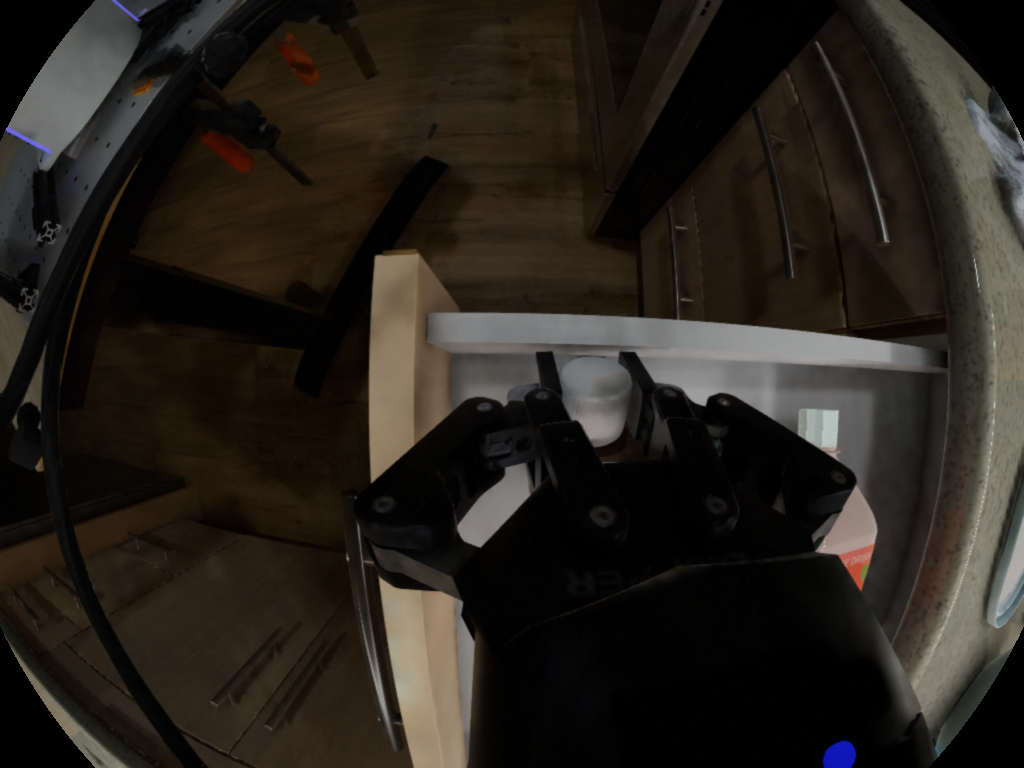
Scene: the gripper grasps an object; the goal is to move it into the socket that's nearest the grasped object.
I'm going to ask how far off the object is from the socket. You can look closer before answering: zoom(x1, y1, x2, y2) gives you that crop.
zoom(510, 340, 650, 480)
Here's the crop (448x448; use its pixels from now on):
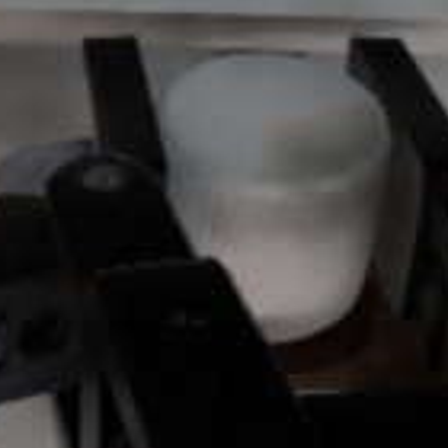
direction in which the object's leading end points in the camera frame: [0.02, 0.82, 0.58]
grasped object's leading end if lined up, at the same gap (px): x=269, y=275
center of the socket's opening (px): x=265, y=297
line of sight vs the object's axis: 50°
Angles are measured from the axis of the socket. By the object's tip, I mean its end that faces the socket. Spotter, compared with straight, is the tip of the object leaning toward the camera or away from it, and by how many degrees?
Away from the camera, 8°
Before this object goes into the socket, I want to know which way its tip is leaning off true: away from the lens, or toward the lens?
Away from the lens
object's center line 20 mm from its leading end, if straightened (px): x=265, y=124
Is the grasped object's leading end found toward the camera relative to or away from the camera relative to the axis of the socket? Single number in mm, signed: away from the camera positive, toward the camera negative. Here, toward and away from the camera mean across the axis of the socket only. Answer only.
3.0
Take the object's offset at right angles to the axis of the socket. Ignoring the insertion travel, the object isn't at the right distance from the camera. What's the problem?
It's too far from the camera.
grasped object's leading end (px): x=249, y=260
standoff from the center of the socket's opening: 3.5 mm
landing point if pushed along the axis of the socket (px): x=246, y=282
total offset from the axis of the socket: 4.1 mm
